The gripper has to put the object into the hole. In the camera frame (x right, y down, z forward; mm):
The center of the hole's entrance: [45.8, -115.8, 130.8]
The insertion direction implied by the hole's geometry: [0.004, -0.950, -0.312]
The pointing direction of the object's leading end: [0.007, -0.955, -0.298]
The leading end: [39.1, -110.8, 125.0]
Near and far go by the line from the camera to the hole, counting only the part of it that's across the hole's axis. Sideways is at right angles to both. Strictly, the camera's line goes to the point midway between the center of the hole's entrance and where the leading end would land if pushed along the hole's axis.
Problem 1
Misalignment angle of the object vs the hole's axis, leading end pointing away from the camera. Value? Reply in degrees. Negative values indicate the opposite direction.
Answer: +1
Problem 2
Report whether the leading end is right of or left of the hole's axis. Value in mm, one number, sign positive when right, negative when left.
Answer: -4.6
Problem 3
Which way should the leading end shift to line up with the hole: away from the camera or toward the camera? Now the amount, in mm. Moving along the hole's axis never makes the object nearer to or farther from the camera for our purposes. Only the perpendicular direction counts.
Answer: Away, 8.6 mm
